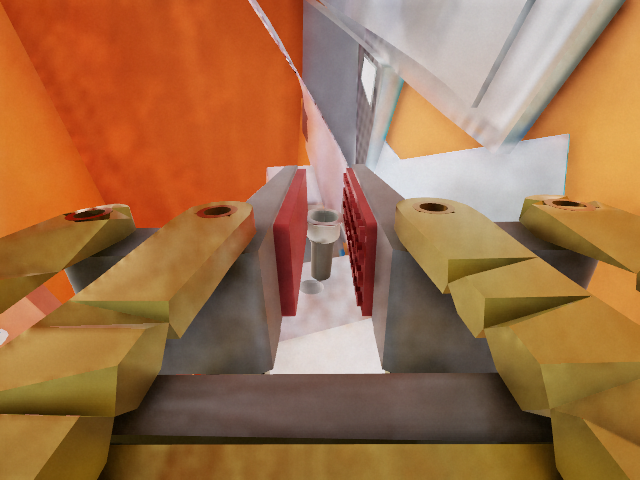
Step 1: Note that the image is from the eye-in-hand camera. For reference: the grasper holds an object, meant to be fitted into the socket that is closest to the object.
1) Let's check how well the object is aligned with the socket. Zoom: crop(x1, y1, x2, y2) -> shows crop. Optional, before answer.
crop(260, 200, 380, 320)
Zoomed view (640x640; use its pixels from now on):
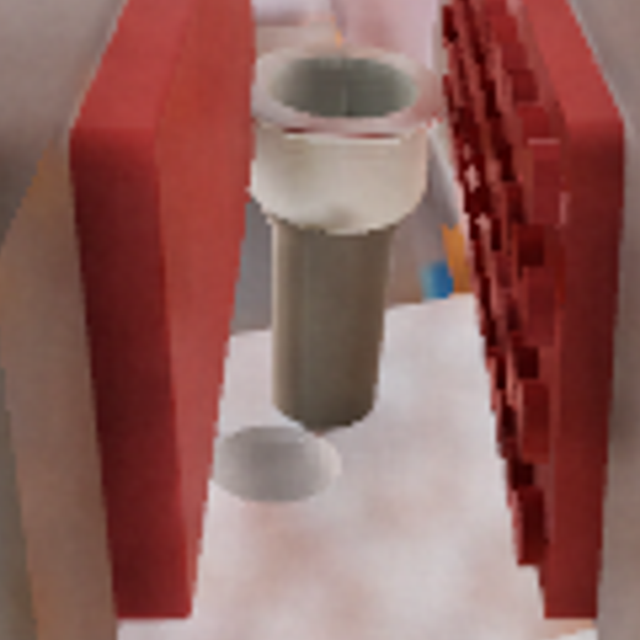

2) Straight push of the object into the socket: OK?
Not yet. Tilt the object's back end 3° away from the viewer, pivoting on its leading end. Shift the object 4 mm to the left and 5 mm toward the viewer. Then slide it straight in.
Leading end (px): [323, 402]
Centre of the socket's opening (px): [273, 463]
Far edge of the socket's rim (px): [275, 425]
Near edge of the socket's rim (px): [271, 504]
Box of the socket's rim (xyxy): [207, 425, 340, 503]
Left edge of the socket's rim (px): [206, 461]
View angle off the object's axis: 54°
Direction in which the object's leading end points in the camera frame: [-0.05, 0.87, 0.49]
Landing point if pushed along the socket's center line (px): [322, 427]
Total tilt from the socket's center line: 3°
